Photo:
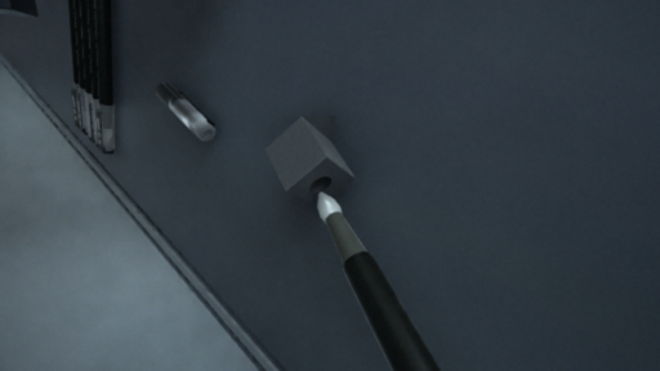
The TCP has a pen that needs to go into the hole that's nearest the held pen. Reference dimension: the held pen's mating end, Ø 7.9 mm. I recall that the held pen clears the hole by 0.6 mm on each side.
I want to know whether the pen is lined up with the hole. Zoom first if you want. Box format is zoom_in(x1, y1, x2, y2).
zoom_in(260, 160, 390, 290)
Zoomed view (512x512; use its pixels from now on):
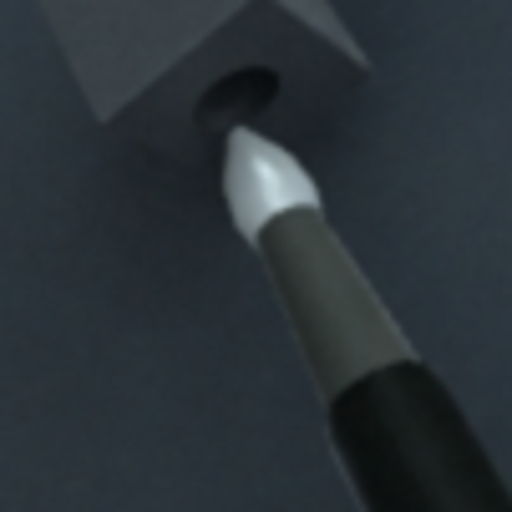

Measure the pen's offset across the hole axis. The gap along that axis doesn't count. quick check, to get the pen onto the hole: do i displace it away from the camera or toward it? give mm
toward the camera, 2.5 mm

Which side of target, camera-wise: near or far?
Far.

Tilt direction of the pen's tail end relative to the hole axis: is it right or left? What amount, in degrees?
left, 0.7 degrees

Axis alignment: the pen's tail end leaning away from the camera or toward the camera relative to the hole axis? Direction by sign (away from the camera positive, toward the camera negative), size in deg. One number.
-10.4

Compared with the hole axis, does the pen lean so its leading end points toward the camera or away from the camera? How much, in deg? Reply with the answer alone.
away, 10.4 degrees

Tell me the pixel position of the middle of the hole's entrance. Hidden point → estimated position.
[236, 99]

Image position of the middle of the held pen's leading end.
[237, 135]

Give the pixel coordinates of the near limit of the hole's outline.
[223, 76]

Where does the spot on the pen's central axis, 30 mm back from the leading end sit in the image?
[370, 380]

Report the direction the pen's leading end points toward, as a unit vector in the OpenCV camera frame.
[-0.38, -0.64, 0.67]

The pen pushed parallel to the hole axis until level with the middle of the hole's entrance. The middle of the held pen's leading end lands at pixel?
[228, 119]

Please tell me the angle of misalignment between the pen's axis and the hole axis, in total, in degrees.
10.5 degrees
